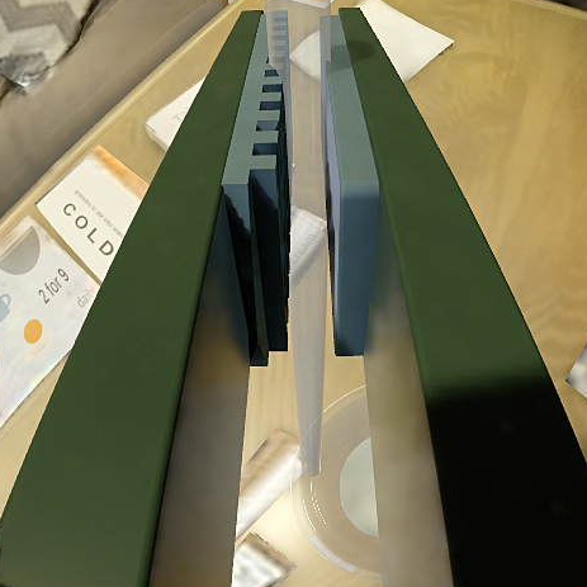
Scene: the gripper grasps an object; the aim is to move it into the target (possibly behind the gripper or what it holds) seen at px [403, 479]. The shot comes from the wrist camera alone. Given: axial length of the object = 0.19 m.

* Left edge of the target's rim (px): (320, 485)
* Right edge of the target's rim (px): (485, 467)

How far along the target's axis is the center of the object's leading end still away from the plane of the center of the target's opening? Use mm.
Unclear when looking along the axis: roughly 0 to 14 mm. A look from the side would help.
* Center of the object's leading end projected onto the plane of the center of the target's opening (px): (313, 469)

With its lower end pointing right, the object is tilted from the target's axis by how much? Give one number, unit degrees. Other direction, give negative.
-8

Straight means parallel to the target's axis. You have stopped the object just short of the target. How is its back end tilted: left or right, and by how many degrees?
Right, 8°

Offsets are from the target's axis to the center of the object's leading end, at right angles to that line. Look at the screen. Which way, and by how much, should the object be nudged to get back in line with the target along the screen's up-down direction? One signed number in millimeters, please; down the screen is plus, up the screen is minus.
+6.8 mm

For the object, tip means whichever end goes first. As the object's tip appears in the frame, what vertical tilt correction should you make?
Tip tilted up

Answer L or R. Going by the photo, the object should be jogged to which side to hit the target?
R

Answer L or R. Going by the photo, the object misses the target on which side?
L
